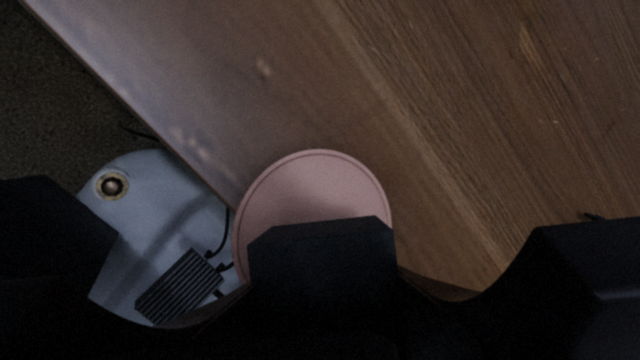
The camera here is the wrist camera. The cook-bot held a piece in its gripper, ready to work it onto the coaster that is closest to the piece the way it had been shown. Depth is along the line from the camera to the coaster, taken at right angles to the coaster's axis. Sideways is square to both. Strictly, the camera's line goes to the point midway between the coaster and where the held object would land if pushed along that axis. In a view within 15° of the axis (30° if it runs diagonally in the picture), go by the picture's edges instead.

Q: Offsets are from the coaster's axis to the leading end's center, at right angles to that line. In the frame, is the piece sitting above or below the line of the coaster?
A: Below

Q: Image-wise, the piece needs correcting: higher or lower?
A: Higher

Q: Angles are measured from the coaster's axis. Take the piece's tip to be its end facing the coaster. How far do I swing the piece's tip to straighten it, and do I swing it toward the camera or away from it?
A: 25°, toward the camera

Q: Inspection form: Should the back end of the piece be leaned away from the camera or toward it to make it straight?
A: The back end should be leaned 25° away from the camera.

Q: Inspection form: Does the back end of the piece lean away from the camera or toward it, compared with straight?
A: The back end leans 25° toward the camera.
